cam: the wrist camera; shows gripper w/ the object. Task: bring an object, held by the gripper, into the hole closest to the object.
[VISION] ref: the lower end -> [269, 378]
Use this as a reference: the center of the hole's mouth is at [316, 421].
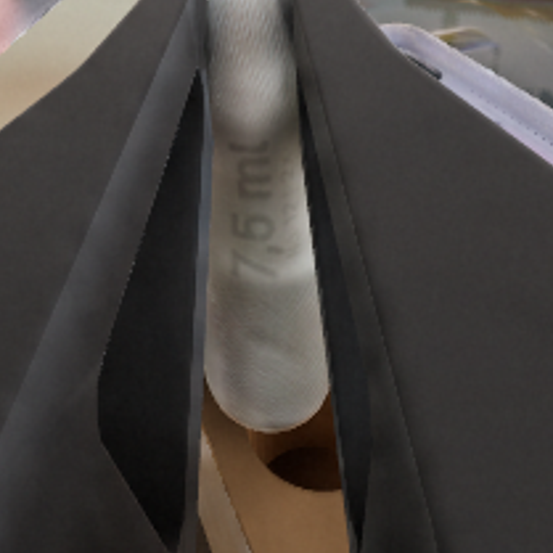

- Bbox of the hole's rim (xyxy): [246, 361, 389, 491]
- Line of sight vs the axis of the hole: 35 deg
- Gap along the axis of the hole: 0.0013 m
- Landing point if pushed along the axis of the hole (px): [269, 383]
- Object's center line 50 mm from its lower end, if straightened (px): [260, 154]
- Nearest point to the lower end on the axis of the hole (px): [316, 416]

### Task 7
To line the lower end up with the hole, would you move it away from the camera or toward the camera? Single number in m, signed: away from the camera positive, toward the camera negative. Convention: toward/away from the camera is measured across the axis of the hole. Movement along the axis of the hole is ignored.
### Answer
-0.0070

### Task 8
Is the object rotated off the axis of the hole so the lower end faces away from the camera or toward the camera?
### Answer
Away

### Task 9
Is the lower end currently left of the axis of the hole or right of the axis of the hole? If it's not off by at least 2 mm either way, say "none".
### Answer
Left

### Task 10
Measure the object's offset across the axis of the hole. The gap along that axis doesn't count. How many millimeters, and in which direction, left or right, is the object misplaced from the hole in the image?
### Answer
8.1 mm, left
